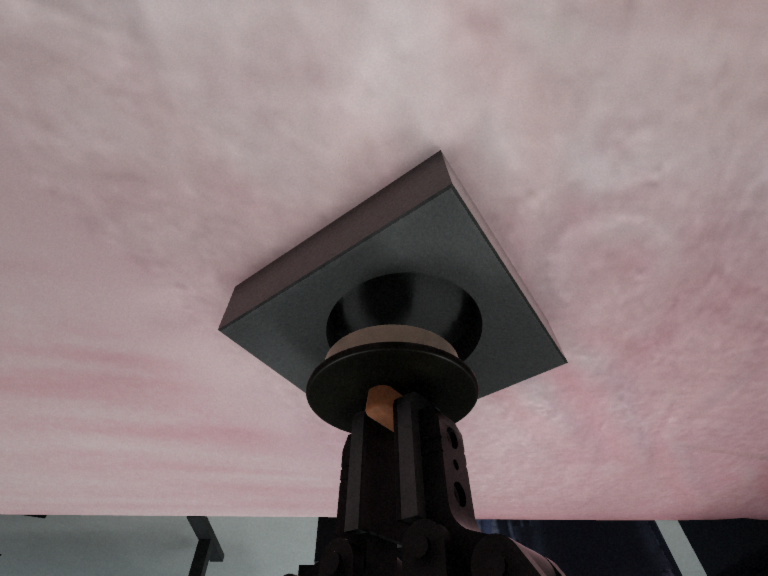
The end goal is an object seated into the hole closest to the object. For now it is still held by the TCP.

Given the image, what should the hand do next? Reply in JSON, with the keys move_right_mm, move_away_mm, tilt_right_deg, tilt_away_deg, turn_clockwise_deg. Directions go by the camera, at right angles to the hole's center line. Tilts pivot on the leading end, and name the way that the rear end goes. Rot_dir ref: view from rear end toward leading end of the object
{"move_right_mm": 5.6, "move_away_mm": -1.5, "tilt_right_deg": 2, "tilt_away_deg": -5, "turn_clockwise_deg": 0}
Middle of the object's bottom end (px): (391, 366)
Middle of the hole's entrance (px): (404, 334)
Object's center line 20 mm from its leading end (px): (392, 417)
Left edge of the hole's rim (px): (327, 339)
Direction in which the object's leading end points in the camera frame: [0.00, -0.70, 0.71]
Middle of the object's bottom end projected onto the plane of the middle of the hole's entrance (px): (390, 337)
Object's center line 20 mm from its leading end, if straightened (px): (394, 414)
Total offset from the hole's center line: 5.8 mm
